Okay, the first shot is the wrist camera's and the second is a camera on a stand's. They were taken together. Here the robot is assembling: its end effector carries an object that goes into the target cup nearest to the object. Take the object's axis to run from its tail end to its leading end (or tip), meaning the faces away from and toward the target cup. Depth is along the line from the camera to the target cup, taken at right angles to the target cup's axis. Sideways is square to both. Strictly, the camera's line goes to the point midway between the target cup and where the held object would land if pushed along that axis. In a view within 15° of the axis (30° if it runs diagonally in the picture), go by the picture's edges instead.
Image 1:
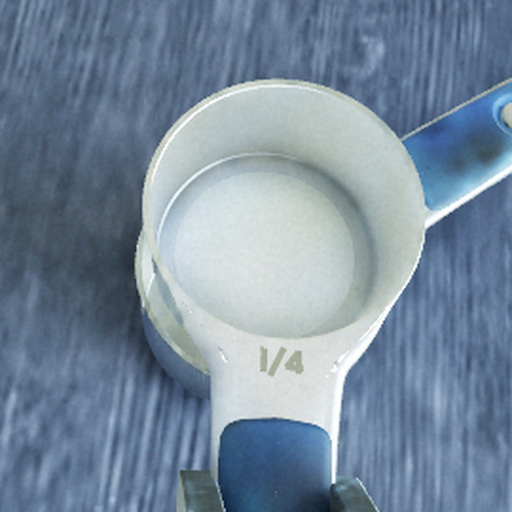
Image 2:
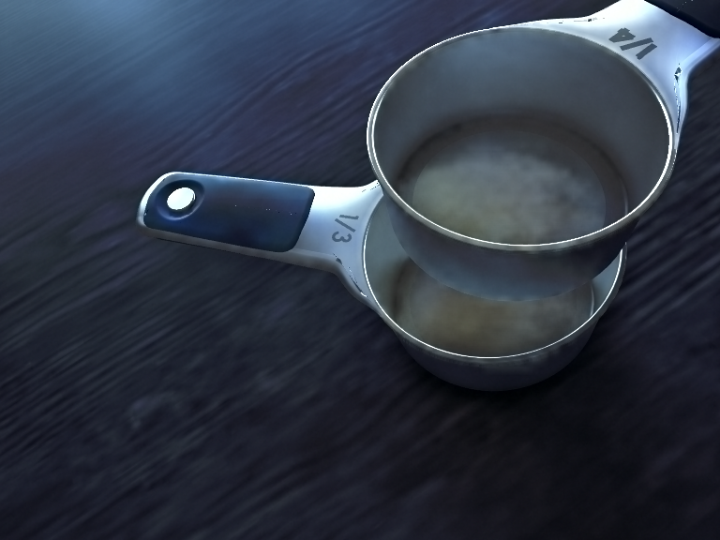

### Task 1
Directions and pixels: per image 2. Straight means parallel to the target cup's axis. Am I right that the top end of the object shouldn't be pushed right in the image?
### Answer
Yes
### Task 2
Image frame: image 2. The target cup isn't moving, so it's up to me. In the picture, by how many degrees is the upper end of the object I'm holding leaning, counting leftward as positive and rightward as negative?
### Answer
-5°
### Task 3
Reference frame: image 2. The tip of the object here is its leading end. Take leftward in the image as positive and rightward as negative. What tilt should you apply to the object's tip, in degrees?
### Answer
-5°
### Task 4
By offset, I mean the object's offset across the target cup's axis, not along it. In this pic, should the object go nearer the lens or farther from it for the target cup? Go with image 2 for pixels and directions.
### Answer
Nearer
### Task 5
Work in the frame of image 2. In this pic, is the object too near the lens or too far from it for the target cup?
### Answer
Too far
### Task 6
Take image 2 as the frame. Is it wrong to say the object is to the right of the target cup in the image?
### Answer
No
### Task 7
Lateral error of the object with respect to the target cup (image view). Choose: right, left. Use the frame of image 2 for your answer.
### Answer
Right
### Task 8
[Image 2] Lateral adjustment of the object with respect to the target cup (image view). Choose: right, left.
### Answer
Left
